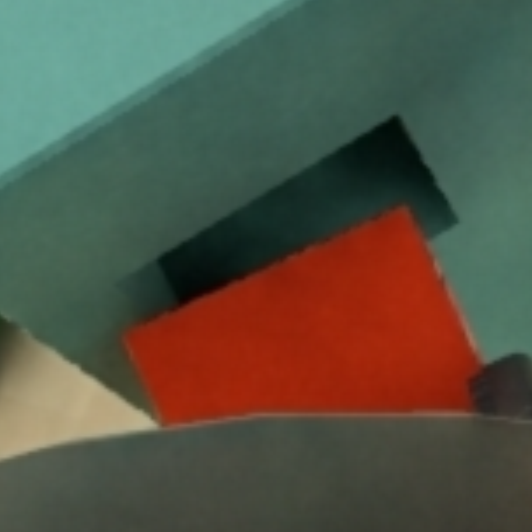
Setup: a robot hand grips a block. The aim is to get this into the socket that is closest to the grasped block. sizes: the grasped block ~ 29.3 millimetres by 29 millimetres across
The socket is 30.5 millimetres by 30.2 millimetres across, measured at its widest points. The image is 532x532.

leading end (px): [297, 315]
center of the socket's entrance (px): [297, 251]
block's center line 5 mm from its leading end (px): [315, 358]
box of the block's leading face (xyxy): [119, 202, 455, 411]
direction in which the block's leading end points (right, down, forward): [-0.33, -0.85, 0.41]
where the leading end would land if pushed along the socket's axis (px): [279, 281]

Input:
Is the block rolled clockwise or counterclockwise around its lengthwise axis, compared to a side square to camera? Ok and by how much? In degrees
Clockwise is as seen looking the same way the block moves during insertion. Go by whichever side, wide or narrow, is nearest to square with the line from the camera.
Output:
6° counterclockwise

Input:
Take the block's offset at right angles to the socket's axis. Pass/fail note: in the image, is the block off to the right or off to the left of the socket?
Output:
Off to the left

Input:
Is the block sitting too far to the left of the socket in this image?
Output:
Yes

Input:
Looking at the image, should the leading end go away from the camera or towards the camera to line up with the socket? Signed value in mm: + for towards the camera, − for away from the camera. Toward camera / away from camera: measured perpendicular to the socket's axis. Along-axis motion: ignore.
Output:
4

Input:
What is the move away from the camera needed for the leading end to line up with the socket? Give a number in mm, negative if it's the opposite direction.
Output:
-4

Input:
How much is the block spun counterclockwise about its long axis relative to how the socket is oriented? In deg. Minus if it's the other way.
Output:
-2
